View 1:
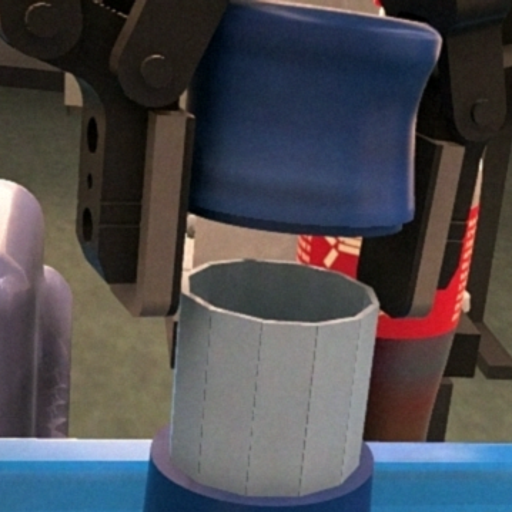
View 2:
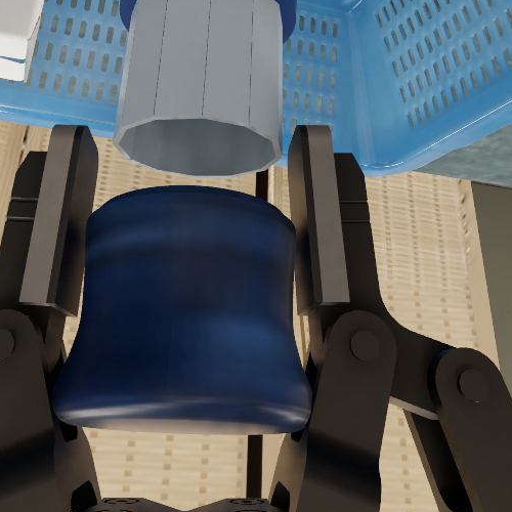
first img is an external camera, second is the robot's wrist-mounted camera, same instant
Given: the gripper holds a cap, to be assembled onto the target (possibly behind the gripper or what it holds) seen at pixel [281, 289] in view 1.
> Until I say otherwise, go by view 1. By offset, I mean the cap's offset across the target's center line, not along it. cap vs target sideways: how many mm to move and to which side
1.0 mm, left
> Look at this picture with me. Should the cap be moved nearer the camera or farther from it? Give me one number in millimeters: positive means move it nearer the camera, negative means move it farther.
-2.5 mm
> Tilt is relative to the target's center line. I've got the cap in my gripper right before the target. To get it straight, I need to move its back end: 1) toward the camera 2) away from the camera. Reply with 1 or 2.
1
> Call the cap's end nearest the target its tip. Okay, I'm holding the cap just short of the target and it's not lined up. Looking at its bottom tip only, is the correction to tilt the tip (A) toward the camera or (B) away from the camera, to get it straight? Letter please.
B
